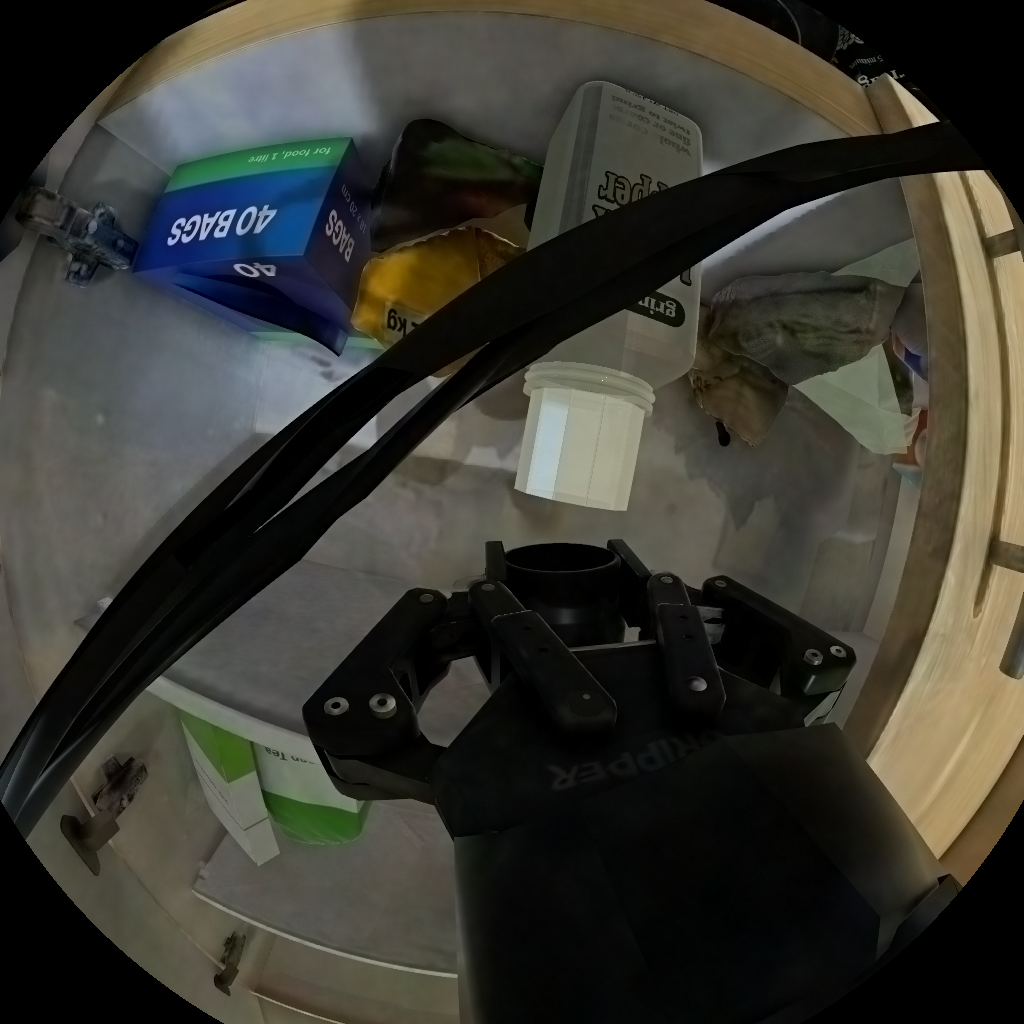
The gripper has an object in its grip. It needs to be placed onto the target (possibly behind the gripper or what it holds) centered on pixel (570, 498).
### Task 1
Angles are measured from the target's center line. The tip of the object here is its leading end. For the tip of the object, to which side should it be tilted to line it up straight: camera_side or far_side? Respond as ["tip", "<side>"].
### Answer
["tip", "far_side"]

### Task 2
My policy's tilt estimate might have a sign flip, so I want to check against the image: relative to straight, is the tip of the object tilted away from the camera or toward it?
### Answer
The tip is tilted toward the camera.

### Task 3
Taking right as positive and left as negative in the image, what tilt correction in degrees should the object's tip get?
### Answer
11°
